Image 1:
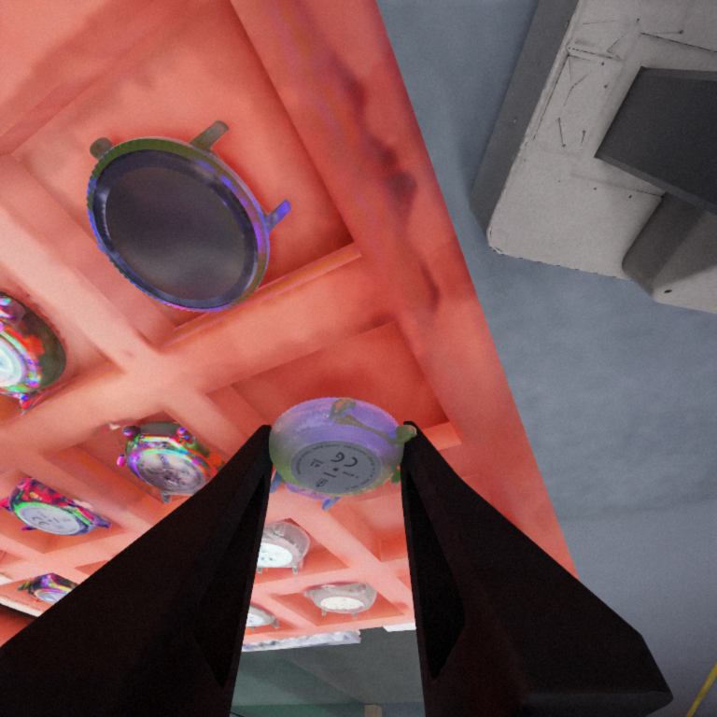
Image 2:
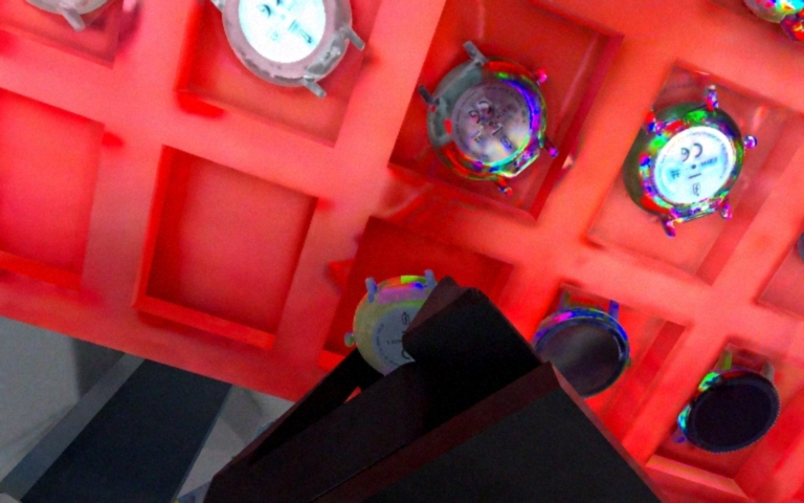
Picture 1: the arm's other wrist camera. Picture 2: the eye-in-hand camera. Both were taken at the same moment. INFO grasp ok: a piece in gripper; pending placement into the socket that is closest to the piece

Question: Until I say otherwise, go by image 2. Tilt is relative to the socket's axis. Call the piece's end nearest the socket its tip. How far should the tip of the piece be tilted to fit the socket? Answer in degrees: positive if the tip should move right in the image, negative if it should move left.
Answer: -3°
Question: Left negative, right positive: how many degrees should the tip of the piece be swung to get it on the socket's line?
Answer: -3°
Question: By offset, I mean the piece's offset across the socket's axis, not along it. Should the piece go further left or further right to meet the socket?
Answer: right
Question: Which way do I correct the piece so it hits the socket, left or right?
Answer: right
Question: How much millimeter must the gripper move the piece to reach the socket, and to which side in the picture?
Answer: 0.8 mm to the right
